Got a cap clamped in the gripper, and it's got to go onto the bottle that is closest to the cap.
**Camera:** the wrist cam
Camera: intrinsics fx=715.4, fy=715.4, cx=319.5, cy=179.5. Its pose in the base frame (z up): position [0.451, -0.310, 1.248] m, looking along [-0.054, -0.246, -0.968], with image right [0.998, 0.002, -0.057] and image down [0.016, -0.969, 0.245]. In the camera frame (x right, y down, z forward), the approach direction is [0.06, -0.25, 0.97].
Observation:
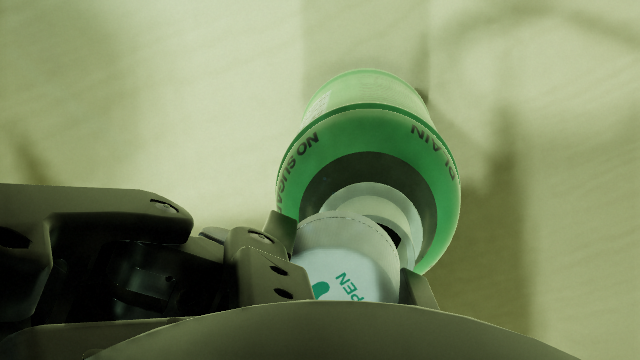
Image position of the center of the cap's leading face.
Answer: (338, 266)

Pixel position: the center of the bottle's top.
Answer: (368, 259)

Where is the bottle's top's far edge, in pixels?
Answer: (367, 302)

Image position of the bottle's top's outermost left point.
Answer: (322, 257)

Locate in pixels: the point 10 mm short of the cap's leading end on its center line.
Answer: (335, 284)

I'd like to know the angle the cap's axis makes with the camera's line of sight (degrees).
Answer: 26

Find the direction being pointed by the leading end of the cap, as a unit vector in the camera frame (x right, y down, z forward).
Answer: [0.10, -0.32, 0.94]

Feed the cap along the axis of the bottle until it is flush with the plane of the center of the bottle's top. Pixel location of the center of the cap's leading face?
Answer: (340, 248)

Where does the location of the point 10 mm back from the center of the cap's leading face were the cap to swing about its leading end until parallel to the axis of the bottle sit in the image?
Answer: (337, 281)

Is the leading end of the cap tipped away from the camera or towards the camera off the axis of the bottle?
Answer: towards

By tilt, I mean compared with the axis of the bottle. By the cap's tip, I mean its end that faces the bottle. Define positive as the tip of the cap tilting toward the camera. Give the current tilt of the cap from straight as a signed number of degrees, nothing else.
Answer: 5

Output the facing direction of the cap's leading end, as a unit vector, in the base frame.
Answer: [0.04, 0.08, -1.00]

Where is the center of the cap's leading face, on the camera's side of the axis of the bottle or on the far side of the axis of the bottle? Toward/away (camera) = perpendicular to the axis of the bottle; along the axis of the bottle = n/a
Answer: camera's side

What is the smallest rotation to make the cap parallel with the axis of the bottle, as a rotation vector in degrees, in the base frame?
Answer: [-4, 2, 0]

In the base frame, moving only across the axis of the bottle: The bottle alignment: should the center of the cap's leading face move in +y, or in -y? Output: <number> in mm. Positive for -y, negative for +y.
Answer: 2.9

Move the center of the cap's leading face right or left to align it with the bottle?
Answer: right

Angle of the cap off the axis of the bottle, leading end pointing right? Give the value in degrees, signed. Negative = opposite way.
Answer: 2

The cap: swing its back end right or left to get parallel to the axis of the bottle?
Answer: right

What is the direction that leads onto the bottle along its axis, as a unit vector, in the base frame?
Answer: [0.00, 0.00, -1.00]

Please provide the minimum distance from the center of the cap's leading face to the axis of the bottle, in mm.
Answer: 8.3
